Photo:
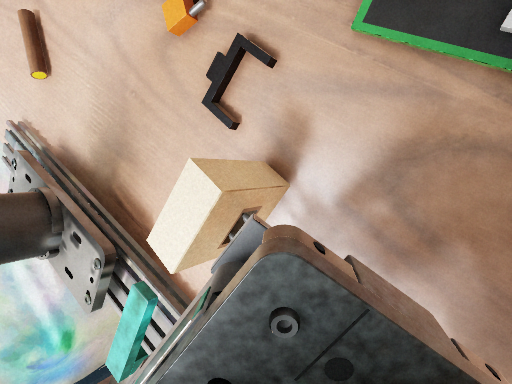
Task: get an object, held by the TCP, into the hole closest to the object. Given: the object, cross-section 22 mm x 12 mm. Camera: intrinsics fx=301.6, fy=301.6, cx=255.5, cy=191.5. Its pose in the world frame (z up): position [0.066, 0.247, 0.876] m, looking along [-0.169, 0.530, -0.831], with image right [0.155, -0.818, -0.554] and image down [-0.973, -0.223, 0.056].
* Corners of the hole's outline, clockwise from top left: (242, 212), (258, 209), (237, 239), (221, 245)
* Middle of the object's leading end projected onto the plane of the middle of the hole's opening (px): (236, 223)

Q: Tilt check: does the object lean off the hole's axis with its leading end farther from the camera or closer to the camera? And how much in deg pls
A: Farther, 2°
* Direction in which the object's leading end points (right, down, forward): [-0.65, -0.63, 0.43]
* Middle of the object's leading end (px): (237, 224)
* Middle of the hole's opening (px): (240, 227)

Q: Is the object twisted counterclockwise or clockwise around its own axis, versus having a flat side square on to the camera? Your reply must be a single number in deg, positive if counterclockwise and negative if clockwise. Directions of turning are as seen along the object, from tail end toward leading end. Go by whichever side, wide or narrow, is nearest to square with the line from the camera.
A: 26

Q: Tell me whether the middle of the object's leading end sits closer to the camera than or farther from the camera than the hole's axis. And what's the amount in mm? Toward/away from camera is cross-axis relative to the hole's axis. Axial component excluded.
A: Closer, 9.3 mm

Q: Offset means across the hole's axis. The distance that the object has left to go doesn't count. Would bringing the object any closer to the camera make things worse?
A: Yes

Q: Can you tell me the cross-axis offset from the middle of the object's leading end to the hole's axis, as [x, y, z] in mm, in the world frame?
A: [-4.4, 2.2, -7.8]

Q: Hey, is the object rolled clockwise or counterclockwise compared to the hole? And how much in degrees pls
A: Clockwise, 6°

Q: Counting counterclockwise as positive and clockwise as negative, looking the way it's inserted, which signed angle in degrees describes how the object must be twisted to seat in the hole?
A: 6°
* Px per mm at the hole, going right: 1.7
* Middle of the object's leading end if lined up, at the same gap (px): (241, 228)
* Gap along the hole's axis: 1.3 mm

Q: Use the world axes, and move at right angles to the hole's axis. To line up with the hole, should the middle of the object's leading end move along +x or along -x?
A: -x

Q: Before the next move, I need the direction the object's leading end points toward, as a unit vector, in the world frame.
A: [0.44, 0.90, -0.03]
